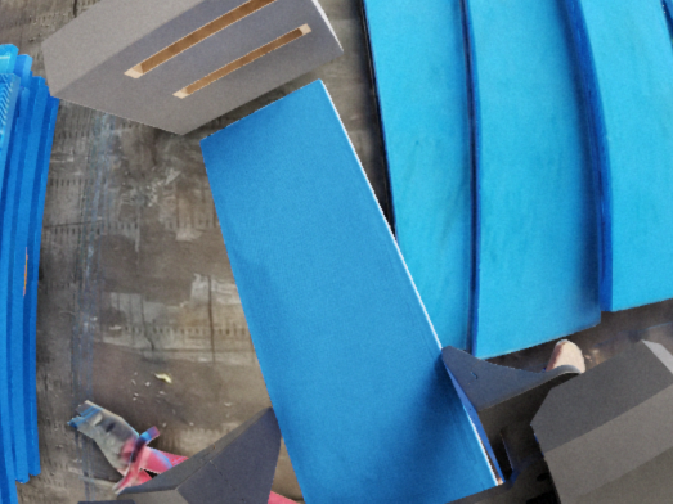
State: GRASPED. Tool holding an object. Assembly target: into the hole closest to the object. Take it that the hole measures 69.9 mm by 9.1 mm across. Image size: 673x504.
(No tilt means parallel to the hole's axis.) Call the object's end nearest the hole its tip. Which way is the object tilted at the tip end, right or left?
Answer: Right
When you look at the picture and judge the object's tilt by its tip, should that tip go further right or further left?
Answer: The tip should go further left.
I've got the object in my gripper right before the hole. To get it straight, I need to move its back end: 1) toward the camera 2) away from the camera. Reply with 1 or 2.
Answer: 2
